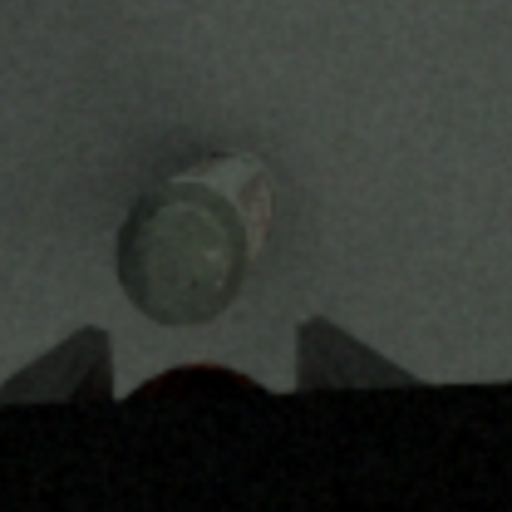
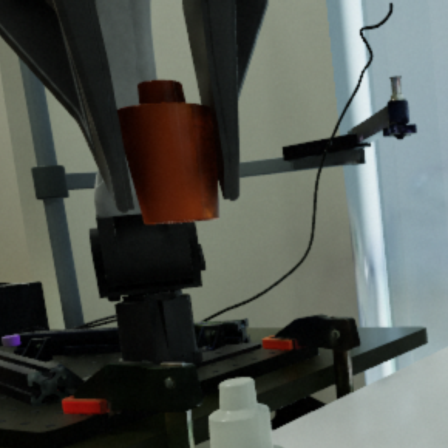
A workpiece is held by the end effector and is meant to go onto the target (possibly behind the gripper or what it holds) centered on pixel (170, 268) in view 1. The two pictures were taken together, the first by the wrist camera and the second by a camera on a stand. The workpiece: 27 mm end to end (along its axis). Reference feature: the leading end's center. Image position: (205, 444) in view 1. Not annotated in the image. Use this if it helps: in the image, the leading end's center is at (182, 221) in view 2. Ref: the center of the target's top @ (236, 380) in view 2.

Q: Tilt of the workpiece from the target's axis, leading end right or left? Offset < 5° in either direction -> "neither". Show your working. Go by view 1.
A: Leading end at (205, 444)
10 mm back along its center line: (198, 466)
If it were straight, that would be at (200, 467)
The difference has a component of 1.8 px left
At about 11.11 px/mm, that's 1.8 / 11.11 = 0.2 mm
Its back end leans asin(0.2 / 10) = 1° that way, so its leading end points right
=> neither
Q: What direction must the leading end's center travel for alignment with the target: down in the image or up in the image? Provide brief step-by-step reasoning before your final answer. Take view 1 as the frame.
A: Leading end at (205, 444), target at (170, 268)
Gap along the axis ≈ 31.5 mm
Pushed straight on, it lands at (218, 385)
Its miss has a component of 117.6 px down in the image
Scale that way ≈ 9.47 px/mm
Offset = 117.6 / 9.47 = 12.4 mm
=> up
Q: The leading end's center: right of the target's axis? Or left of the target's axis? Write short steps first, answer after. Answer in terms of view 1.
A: Leading end at (205, 444), target at (170, 268)
Gap along the axis ≈ 31.5 mm
Pushed straight on, it lands at (218, 385)
Its miss has a component of 50.1 px right
Scale that way ≈ 8.61 px/mm
Offset = 50.1 / 8.61 = 5.8 mm
=> right
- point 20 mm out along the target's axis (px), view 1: (157, 288)
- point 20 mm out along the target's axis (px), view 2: (223, 277)
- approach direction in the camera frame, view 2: [0.09, 0.99, 0.12]
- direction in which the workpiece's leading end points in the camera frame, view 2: [0.08, 0.99, 0.12]
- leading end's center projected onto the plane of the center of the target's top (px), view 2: (201, 374)
